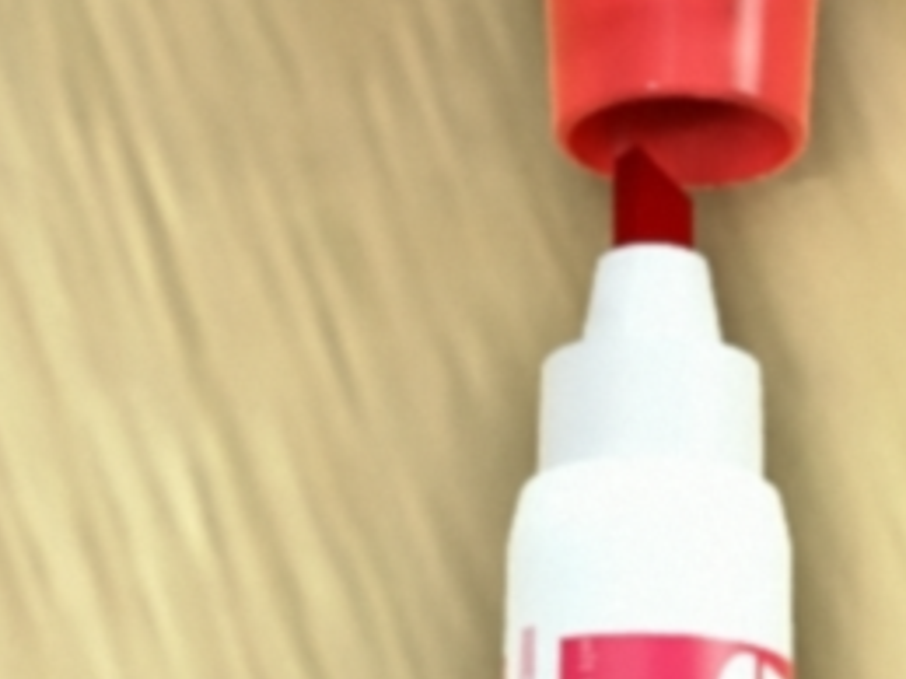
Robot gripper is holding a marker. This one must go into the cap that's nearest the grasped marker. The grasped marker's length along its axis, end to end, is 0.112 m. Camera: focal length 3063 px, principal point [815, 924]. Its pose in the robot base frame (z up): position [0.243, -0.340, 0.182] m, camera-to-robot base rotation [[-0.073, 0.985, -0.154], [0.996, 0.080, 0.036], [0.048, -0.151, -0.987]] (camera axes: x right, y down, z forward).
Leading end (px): [642, 156]
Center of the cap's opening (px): [679, 141]
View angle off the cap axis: 66.9°
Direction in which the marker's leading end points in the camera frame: [0.00, -0.99, 0.15]
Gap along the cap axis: 1.1 mm
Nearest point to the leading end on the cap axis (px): [679, 159]
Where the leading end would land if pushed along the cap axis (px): [642, 139]
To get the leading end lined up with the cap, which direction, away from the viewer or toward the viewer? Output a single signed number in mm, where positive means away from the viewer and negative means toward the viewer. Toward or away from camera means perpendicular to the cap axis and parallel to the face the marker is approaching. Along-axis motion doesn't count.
0.2
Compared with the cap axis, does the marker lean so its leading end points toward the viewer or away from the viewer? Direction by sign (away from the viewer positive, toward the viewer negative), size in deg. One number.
-0.3
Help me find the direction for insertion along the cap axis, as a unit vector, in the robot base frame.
[-1.00, -0.07, 0.00]
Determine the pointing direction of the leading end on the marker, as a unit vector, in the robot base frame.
[-1.00, -0.07, 0.00]
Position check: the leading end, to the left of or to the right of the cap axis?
Left
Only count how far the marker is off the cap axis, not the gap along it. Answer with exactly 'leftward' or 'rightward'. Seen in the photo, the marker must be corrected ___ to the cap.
rightward
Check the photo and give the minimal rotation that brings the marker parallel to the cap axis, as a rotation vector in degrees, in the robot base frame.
[0, 0, 0]
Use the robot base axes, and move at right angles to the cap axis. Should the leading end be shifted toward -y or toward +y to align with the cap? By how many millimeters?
2.2 mm +y
